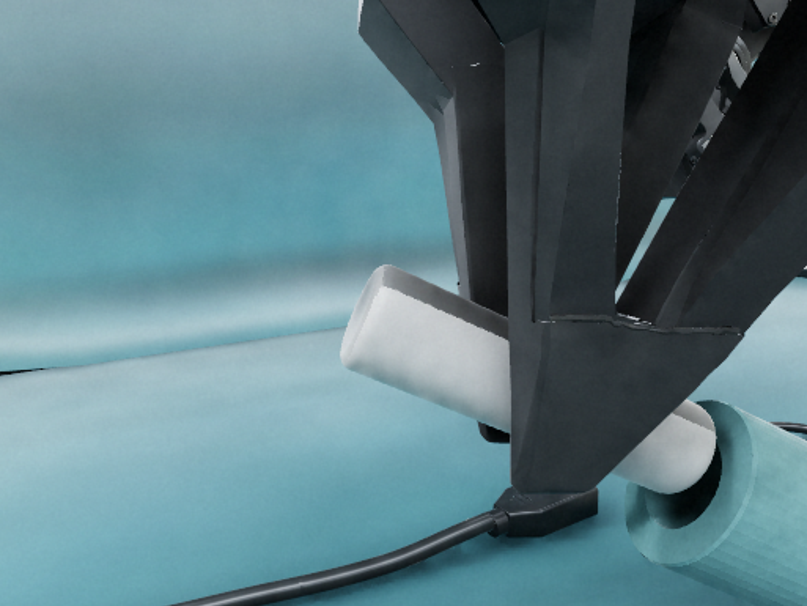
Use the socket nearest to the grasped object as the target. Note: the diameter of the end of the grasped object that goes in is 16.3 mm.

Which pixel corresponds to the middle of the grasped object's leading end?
[681, 450]
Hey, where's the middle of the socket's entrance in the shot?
[680, 478]
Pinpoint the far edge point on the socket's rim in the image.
[652, 464]
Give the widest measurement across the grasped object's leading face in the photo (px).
95 px
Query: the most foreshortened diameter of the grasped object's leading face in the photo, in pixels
69 px
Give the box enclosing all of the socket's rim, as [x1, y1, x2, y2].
[645, 431, 722, 528]
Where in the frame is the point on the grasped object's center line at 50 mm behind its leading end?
[413, 335]
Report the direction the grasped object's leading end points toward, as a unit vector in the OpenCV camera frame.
[0.90, 0.37, 0.24]
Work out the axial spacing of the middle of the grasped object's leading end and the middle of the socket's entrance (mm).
2.9 mm
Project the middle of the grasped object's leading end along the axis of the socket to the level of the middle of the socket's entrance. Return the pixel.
[695, 456]
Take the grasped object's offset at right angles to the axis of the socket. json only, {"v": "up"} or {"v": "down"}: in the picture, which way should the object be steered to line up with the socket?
{"v": "down"}
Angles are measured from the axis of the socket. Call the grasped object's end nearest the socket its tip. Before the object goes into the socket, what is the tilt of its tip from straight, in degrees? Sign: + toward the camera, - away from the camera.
-6°
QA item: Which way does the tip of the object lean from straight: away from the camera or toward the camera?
The tip leans 6° away from the camera.
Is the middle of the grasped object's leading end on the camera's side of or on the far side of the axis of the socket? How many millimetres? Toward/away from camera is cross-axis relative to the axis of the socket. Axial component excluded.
camera's side, 1.0 mm
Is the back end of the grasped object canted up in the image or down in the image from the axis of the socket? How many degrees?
down, 1°
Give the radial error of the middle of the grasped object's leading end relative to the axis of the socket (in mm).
4.5 mm
